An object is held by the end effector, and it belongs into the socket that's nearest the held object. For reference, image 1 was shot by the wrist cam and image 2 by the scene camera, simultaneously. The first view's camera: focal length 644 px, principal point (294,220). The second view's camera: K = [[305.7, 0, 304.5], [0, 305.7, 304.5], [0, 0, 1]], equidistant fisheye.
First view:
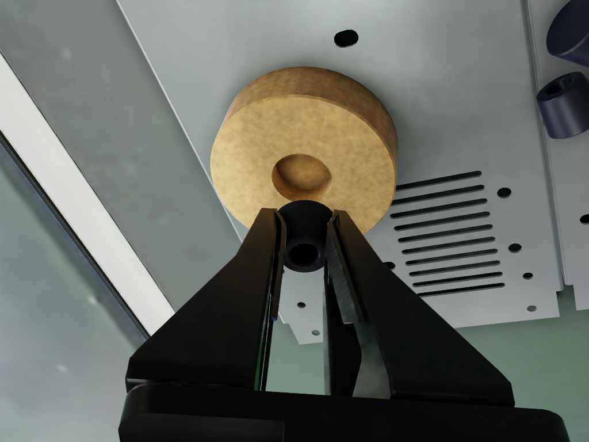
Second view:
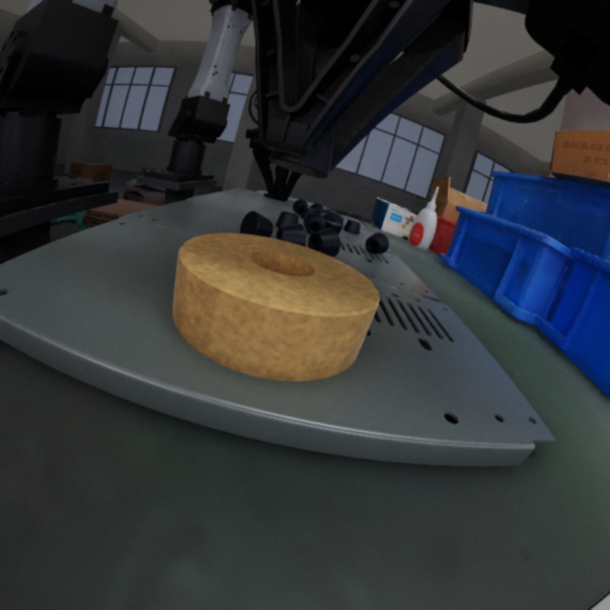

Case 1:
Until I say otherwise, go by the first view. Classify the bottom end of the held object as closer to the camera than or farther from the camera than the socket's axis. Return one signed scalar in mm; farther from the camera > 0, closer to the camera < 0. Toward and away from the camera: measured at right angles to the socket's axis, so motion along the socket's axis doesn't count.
-5.7
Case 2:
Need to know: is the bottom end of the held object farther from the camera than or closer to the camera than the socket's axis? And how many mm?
Closer, 5.7 mm
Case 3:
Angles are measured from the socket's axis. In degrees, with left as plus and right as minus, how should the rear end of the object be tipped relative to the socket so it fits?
+7.1°
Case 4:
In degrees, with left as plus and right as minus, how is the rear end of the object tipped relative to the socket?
-7.1°
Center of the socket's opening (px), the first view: (301,179)
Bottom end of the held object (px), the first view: (304,224)
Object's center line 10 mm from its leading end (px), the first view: (304,248)
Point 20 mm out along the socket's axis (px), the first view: (292,218)
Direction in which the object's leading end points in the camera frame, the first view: [0.03, -0.65, 0.76]
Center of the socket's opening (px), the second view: (282,263)
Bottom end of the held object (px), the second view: (298,169)
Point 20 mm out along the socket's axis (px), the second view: (300,197)
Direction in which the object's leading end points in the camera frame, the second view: [-0.31, 0.91, 0.28]
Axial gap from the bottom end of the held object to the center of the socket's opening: 27.6 mm
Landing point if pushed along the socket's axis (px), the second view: (275,255)
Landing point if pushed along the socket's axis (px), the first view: (316,168)
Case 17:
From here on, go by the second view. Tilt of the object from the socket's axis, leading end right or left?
Left
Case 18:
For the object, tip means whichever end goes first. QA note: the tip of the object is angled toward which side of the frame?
Left
